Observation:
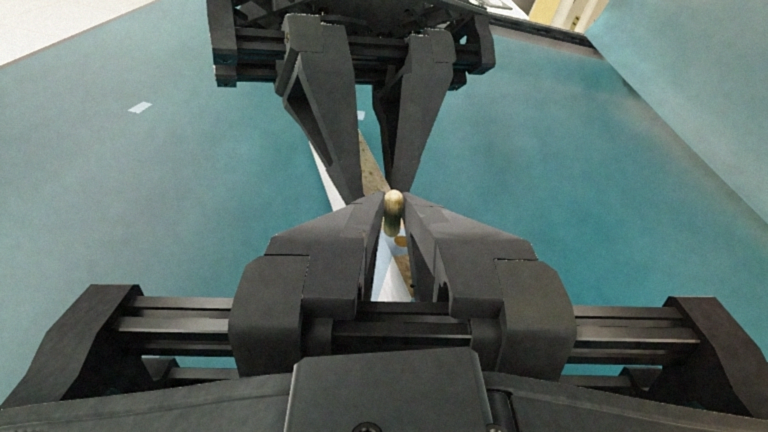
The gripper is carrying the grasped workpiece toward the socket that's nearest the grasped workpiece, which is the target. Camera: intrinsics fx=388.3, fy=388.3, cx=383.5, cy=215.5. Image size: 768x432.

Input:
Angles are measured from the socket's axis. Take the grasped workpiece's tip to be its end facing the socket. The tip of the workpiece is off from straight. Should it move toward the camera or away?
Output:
toward
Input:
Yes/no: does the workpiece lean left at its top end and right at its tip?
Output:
yes
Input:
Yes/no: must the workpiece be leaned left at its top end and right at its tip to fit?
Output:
no
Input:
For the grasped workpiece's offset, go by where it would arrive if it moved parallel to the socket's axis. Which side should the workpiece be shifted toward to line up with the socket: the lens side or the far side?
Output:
the far side
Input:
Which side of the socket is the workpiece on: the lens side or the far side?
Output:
the lens side
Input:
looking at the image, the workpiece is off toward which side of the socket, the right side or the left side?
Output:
the left side
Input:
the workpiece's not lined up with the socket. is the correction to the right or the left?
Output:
to the right
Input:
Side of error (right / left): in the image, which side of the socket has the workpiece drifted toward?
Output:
Left
